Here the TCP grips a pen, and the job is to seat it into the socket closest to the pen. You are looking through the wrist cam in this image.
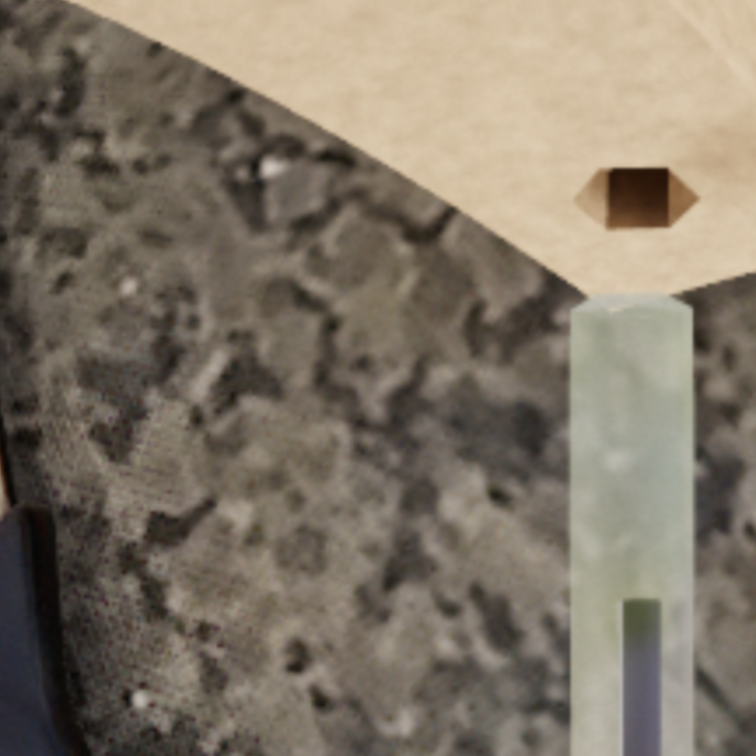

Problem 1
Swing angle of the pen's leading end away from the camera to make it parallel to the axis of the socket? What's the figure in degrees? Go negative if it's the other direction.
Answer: +11
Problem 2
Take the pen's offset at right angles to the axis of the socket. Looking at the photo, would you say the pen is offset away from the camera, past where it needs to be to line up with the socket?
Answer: No
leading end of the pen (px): (631, 307)
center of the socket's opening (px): (635, 199)
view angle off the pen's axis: 70°
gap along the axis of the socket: 12 mm
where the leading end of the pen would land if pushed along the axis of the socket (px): (632, 170)
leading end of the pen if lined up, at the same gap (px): (634, 333)
